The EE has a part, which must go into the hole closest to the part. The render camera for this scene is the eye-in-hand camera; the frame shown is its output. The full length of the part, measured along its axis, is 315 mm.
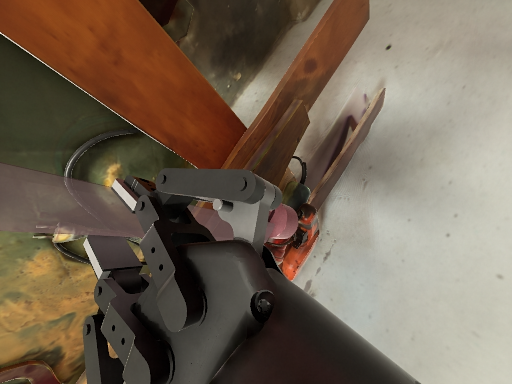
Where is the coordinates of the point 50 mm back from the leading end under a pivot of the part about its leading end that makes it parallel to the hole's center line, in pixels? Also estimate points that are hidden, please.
(252, 231)
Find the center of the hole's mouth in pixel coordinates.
(269, 218)
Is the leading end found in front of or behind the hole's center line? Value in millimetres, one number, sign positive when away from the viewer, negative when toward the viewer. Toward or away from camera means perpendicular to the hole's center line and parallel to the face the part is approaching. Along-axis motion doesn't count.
-6.0
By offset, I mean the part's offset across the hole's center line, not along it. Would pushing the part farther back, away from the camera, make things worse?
No
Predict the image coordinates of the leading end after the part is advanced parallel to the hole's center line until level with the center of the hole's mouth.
(270, 233)
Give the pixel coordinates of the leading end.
(270, 233)
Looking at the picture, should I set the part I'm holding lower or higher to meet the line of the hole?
higher
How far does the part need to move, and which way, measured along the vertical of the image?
23.2 mm toward the top
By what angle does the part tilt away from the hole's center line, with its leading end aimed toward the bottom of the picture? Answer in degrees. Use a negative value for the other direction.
0.1
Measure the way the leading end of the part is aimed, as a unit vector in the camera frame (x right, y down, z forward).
[0.54, 0.23, 0.81]
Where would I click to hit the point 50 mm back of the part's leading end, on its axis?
(252, 231)
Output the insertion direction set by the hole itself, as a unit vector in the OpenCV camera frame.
[0.54, 0.23, 0.81]
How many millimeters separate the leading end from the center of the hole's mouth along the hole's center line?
Unclear at this size: probably 0 to 26 mm. A closer look would settle it.
